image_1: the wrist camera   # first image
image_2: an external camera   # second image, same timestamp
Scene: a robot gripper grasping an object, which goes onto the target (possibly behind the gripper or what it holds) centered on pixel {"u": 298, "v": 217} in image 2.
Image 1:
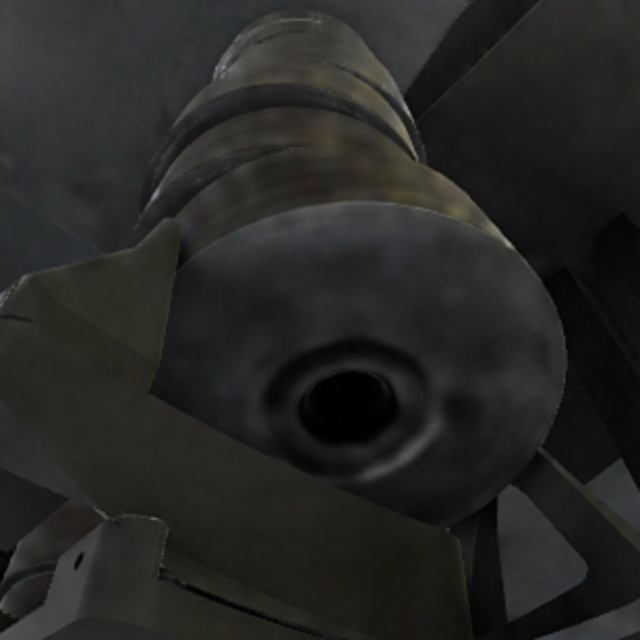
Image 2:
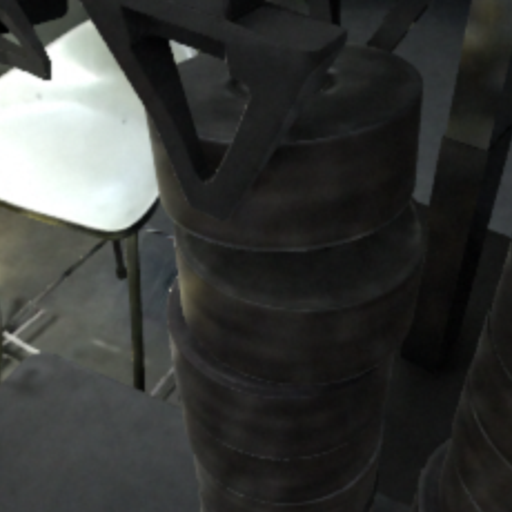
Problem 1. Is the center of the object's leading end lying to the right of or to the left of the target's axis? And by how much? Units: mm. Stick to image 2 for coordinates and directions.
left, 6 mm
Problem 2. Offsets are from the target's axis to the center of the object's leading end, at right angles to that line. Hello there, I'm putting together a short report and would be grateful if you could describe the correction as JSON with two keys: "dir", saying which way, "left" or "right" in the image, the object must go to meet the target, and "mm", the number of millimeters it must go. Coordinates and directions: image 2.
{"dir": "right", "mm": 6}
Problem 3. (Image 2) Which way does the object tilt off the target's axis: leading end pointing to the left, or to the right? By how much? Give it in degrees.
right, 3 deg
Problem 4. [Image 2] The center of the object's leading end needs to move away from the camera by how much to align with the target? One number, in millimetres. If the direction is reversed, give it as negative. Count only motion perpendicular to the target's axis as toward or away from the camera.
-10
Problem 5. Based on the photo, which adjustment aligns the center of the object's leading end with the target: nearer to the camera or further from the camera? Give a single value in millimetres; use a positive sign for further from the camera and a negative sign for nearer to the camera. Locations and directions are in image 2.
-10
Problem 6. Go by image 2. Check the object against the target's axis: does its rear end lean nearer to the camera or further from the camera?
further
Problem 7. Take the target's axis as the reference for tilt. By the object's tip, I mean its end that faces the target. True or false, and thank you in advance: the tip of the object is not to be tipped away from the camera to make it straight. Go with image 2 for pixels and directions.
False
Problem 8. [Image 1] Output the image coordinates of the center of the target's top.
(290, 311)
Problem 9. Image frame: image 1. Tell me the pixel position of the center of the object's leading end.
(328, 321)
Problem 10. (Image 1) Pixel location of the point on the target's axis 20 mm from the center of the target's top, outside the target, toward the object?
(287, 352)
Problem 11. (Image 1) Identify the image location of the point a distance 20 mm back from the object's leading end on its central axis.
(338, 362)
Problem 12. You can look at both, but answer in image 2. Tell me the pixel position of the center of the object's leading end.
(284, 179)
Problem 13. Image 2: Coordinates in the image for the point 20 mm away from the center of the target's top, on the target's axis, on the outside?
(300, 174)
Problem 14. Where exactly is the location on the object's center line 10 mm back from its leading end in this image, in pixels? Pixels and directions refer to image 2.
(283, 156)
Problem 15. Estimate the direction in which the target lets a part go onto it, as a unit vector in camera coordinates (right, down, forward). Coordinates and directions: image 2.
[0.03, 0.80, 0.61]
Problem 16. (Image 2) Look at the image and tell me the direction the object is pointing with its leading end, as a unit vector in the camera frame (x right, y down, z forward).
[0.08, 0.85, 0.53]
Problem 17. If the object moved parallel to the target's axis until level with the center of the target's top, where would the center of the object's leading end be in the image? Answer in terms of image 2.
(284, 202)
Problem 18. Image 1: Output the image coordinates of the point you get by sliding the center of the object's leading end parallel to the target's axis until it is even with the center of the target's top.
(328, 299)
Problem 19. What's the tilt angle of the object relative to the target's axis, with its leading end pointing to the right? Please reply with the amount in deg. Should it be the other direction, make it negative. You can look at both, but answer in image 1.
-6
